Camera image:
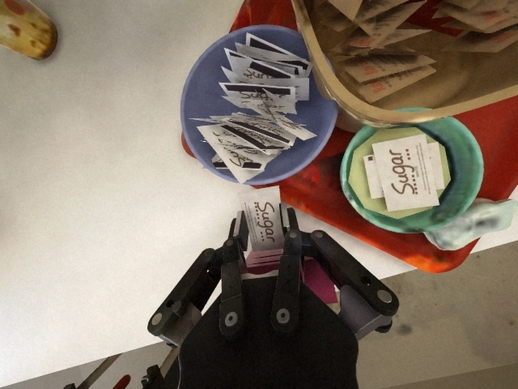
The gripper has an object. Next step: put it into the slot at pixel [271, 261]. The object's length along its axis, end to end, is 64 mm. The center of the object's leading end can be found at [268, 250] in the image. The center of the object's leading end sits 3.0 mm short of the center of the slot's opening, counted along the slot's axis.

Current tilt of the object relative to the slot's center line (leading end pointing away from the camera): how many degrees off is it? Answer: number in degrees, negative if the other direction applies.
7.0

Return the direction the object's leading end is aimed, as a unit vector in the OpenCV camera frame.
[0.18, 0.98, 0.11]

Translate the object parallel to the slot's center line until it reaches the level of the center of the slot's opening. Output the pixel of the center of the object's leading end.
[269, 253]

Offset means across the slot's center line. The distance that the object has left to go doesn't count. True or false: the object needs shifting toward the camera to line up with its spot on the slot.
True

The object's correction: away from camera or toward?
Toward the camera.

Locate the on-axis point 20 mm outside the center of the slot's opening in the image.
[267, 239]

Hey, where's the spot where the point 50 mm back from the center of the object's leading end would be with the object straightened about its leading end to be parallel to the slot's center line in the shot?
[259, 202]

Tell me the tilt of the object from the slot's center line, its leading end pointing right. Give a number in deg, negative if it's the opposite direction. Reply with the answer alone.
-1.1
